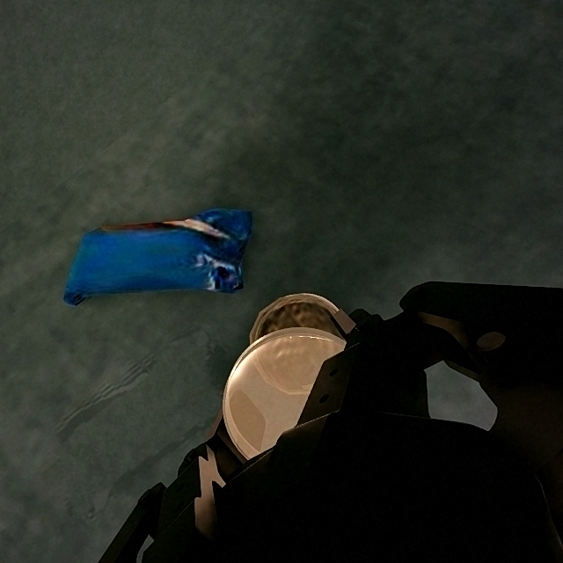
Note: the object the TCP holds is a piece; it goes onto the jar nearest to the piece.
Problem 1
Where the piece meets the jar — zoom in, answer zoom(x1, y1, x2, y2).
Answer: zoom(130, 220, 430, 520)
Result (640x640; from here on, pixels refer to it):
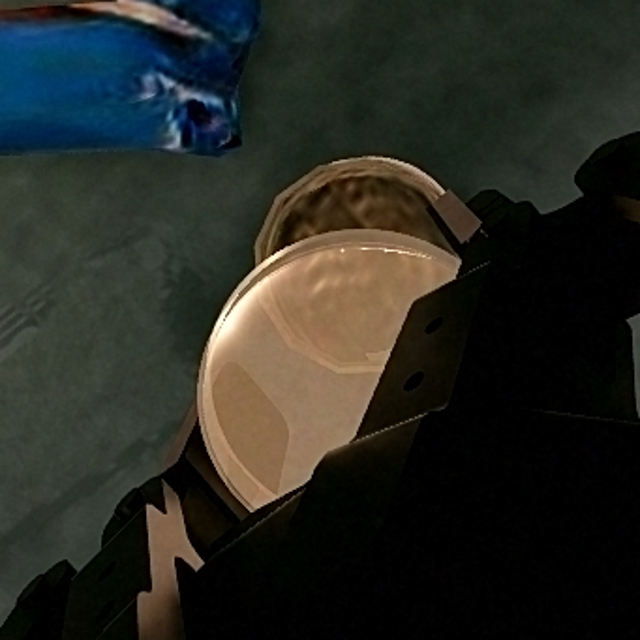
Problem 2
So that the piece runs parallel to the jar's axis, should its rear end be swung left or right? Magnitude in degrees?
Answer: 8.8 degrees left
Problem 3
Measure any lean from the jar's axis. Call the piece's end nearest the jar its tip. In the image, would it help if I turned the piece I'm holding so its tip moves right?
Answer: Yes
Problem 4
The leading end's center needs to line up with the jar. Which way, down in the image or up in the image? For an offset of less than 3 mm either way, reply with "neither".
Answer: Up
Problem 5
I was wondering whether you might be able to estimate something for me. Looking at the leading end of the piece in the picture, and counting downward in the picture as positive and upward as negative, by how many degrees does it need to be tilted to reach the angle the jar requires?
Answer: +11.3°
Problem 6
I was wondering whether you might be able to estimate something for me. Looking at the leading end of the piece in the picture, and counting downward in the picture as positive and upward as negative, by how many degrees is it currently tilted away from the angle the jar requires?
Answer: -11.3°
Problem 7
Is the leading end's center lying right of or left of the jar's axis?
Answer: Right
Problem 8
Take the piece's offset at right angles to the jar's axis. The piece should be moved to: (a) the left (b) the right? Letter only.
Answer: a
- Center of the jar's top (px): (355, 265)
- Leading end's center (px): (362, 382)
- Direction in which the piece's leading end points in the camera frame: [0.03, -0.13, 0.99]
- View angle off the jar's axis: 11.0 degrees
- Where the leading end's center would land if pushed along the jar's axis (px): (381, 334)
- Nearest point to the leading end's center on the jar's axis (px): (329, 292)
